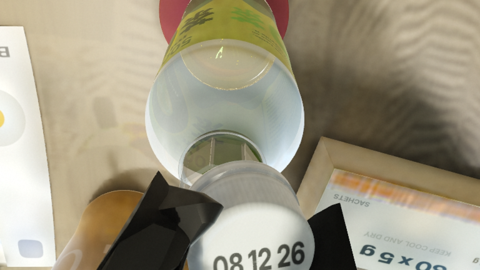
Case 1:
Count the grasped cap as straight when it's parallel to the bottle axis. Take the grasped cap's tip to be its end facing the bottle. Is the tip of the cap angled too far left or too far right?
Too far left
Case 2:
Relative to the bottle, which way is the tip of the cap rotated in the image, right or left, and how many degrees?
Left, 10 degrees
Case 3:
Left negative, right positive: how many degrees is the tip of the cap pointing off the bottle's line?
-10°
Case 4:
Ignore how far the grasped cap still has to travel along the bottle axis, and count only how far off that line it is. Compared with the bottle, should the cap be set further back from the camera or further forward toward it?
Further back
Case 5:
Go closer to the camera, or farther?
Farther.
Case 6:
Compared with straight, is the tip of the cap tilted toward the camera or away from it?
The tip is tilted 3° away from the camera.
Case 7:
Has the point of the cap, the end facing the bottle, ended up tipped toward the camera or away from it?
Away from it
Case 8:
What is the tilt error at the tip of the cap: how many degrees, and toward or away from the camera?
3° away from the camera
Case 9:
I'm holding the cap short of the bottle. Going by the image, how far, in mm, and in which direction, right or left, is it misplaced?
5.0 mm, right
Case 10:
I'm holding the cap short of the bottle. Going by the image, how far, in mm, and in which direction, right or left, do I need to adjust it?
5.0 mm, left
